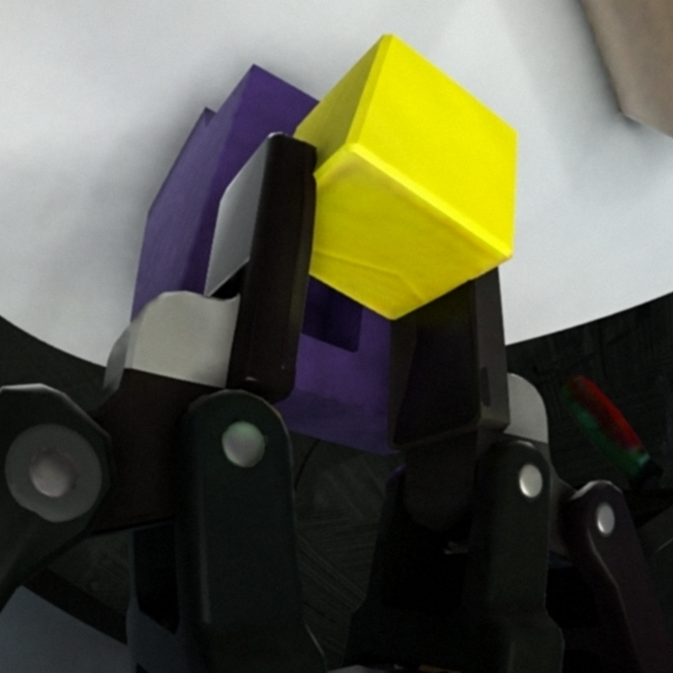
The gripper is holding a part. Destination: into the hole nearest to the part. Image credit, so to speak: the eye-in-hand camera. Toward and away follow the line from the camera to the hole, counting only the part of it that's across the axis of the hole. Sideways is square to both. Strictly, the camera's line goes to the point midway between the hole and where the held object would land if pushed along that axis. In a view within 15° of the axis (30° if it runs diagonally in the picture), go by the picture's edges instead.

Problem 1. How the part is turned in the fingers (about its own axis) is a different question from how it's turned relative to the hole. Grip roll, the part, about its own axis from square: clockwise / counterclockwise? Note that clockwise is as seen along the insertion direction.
clockwise
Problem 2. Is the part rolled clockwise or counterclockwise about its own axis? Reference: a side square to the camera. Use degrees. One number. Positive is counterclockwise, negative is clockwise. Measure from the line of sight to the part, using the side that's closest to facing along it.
+27
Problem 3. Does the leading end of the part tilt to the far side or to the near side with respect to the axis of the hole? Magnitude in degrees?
0 deg
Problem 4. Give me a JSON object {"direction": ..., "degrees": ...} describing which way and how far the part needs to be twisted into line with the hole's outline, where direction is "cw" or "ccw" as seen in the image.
{"direction": "ccw", "degrees": 7}
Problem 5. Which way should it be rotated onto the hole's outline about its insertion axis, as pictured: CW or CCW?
CCW
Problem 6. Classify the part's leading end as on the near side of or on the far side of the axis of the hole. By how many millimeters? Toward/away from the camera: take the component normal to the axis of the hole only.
near side, 2 mm
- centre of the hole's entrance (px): [303, 266]
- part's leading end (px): [341, 222]
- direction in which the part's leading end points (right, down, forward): [-0.60, 0.45, 0.66]
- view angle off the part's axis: 44 deg
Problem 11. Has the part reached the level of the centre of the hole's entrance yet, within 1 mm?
no
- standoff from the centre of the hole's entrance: 19 mm
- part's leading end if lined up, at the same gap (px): [356, 227]
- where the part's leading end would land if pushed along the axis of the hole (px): [289, 262]
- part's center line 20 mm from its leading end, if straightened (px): [411, 170]
